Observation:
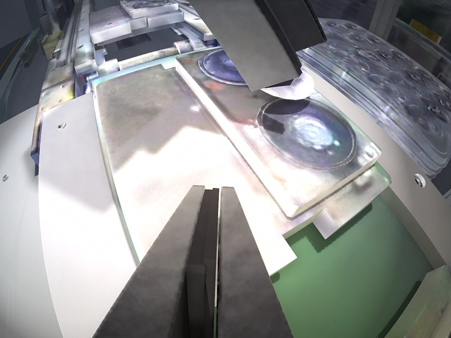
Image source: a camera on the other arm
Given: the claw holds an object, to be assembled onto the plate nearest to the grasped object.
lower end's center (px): (275, 68)
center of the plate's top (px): (267, 90)
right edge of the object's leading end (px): (313, 85)
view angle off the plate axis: 57.6°
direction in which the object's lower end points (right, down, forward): [-0.23, 0.44, 0.87]
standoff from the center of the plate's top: 12.7 mm
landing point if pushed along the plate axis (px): (271, 88)

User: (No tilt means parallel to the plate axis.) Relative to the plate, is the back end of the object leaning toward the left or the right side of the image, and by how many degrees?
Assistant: Toward the right side, 13.0 degrees

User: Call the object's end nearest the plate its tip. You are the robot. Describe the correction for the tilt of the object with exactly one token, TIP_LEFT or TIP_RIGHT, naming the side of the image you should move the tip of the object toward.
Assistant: TIP_RIGHT

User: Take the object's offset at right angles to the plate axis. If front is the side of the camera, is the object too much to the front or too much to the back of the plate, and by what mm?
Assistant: Too much to the back, 3.1 mm.

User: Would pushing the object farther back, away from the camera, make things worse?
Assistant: Yes

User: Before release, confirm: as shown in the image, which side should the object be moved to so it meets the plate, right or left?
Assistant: Left

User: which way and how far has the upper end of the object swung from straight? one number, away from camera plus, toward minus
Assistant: -6.5°

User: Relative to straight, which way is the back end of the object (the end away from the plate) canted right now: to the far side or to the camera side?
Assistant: Camera side
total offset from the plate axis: 3.8 mm
